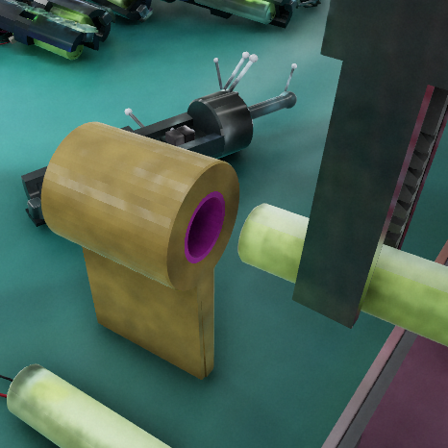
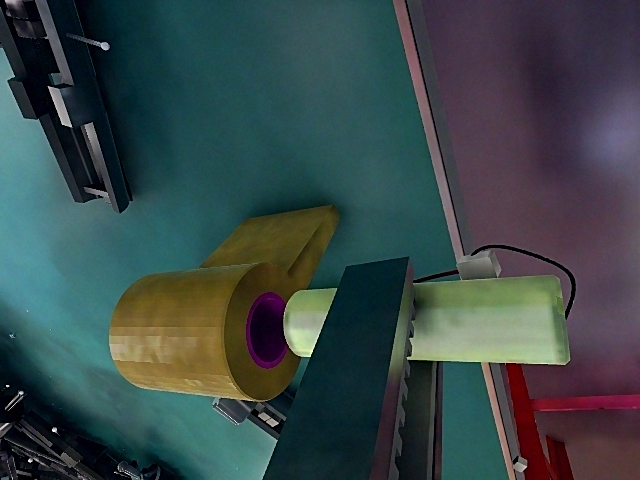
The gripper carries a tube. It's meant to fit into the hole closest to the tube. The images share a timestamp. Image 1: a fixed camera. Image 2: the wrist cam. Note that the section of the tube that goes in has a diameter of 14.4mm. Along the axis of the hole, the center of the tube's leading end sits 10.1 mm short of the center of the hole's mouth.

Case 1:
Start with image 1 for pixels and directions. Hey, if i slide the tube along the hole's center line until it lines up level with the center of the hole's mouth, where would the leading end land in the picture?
[212, 217]
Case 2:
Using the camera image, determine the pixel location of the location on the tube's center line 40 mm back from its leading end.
[436, 302]
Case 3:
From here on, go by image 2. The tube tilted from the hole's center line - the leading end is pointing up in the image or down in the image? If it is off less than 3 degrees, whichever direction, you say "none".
none
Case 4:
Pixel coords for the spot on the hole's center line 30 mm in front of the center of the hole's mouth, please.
[387, 330]
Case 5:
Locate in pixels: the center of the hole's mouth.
[270, 329]
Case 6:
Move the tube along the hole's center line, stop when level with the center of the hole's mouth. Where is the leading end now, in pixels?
[262, 323]
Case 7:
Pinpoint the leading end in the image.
[298, 322]
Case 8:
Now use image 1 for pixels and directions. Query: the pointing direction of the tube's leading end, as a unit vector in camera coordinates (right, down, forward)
[-0.75, -0.29, 0.59]
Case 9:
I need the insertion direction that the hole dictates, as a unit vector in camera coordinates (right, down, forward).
[-0.75, -0.29, 0.60]
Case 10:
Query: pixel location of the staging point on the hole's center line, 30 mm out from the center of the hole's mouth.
[328, 275]
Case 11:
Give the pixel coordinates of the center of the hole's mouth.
[205, 227]
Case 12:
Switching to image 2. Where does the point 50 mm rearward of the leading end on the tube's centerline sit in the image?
[552, 318]
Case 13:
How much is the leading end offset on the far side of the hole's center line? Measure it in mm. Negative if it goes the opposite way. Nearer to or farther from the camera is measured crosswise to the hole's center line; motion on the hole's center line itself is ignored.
-3.1
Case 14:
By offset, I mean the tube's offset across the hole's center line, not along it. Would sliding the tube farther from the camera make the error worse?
No
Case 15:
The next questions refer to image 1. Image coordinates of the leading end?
[250, 231]
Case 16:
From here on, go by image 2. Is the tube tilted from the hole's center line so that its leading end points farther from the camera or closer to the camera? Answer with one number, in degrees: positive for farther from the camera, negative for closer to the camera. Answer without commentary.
0
